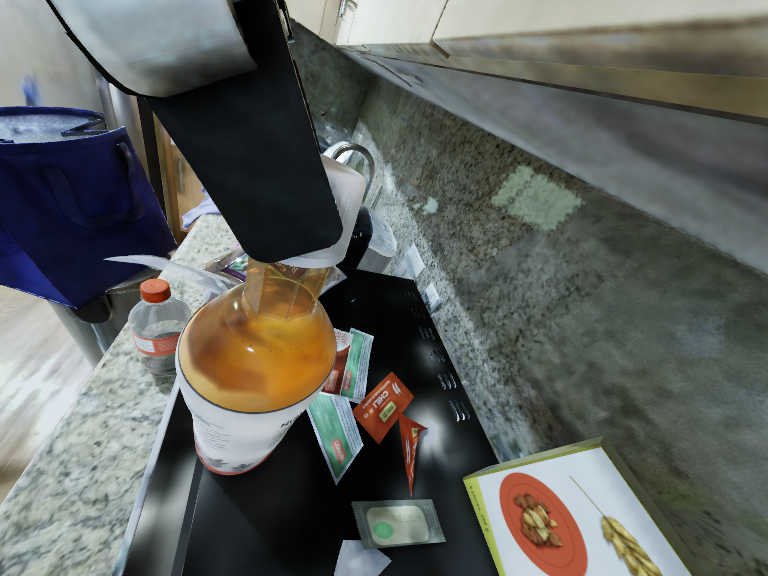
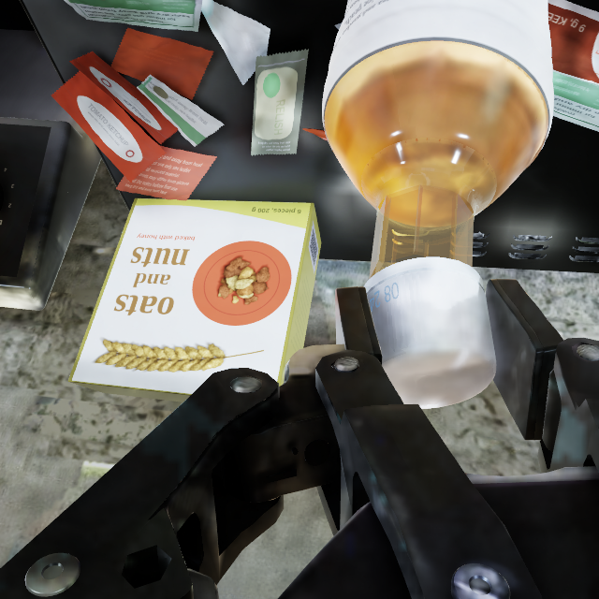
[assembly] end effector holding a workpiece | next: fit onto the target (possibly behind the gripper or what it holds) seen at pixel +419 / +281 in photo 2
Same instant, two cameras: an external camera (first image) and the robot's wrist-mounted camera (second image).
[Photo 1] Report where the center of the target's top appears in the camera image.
(295, 252)
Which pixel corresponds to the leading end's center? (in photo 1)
(298, 240)
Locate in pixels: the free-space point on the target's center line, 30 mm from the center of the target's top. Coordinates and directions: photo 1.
(321, 160)
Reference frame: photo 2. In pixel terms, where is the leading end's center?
(420, 295)
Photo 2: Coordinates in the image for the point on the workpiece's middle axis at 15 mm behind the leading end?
(427, 346)
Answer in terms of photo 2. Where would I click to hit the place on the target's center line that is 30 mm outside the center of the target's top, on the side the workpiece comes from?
(412, 389)
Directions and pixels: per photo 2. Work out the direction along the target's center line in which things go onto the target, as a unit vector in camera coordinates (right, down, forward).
[0.14, -0.85, 0.51]
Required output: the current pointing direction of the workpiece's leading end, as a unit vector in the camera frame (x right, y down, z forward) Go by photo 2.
[-0.01, -0.81, 0.59]
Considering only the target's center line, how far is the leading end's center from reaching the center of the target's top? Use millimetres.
4.3 mm
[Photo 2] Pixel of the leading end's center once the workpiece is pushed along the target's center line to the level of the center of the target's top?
(421, 281)
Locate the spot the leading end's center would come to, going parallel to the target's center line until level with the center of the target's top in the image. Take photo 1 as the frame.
(295, 251)
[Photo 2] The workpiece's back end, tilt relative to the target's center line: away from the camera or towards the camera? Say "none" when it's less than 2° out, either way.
towards
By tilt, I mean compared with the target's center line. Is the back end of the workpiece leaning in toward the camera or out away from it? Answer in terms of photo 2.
toward
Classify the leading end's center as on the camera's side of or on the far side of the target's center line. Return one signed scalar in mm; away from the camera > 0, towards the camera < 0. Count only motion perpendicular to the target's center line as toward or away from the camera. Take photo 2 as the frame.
0.0
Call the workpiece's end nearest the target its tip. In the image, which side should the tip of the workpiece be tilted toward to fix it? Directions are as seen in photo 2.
Right
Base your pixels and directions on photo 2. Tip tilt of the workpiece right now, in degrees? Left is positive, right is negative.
+9°
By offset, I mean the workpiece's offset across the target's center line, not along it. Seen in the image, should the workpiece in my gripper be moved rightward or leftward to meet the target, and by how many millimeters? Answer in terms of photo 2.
Leftward, 0.7 mm
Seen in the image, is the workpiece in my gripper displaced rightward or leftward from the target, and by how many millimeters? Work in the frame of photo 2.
Rightward, 0.7 mm
